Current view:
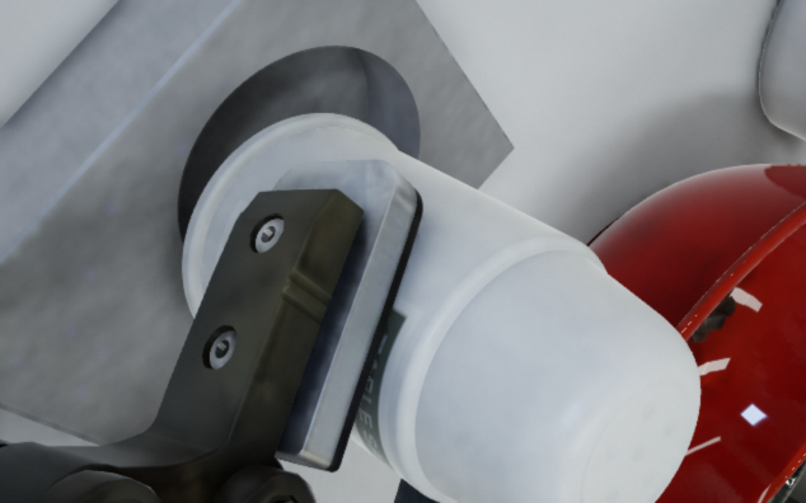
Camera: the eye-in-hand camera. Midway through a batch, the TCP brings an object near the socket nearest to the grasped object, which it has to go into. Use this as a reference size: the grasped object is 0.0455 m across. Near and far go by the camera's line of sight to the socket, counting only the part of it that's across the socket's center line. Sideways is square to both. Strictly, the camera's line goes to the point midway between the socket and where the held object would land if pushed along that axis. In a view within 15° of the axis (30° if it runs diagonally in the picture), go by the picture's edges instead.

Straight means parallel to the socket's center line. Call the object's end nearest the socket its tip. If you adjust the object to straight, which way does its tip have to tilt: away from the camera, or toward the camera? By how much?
Toward the camera, 7 degrees

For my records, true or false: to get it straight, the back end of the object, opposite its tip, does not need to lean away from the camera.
False

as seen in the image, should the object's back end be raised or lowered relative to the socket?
it should be lowered.
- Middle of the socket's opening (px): [308, 180]
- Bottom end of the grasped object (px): [304, 242]
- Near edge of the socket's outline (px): [224, 99]
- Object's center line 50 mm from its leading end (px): [508, 371]
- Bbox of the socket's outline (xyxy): [177, 45, 420, 299]
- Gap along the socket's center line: 5.2 mm
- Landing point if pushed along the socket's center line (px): [289, 228]
